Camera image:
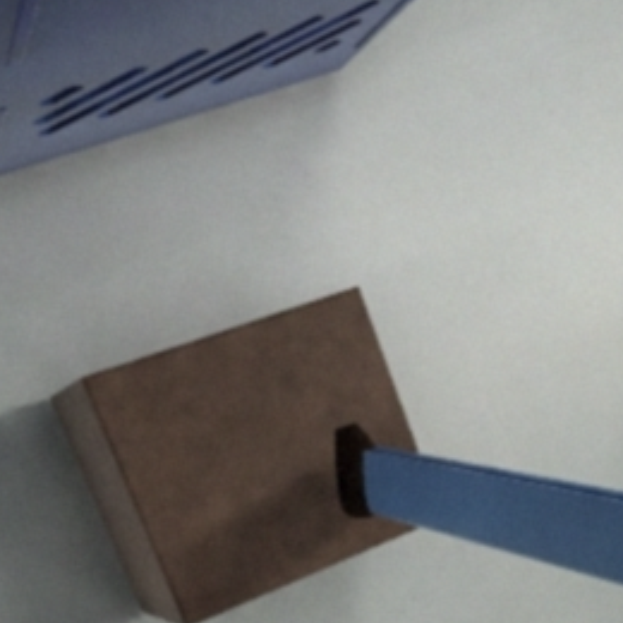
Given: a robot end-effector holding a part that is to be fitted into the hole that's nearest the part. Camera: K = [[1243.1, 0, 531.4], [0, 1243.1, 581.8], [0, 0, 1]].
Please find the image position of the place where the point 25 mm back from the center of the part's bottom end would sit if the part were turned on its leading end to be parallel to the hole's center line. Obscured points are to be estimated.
(434, 478)

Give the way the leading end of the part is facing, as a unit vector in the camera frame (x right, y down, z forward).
[-0.55, -0.17, 0.82]

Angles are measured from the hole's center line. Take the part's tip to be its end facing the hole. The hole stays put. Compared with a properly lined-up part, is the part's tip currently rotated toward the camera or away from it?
The tip is rotated 5° toward the camera.

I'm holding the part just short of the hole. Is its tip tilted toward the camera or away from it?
Toward the camera.

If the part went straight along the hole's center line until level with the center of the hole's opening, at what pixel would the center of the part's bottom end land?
(361, 482)

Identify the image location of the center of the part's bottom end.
(380, 481)

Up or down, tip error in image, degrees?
Up 8°

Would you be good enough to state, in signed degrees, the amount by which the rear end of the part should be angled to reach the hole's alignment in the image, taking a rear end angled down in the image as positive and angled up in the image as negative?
-8°

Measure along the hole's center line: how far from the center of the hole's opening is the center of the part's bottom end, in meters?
0.0097 m

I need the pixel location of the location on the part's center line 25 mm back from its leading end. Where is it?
(447, 497)

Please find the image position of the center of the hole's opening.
(362, 470)

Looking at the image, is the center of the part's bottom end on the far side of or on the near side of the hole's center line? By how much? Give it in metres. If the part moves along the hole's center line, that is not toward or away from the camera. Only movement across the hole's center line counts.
0.0003 m to the near side

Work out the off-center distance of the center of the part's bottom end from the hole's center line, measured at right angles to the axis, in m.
0.0022
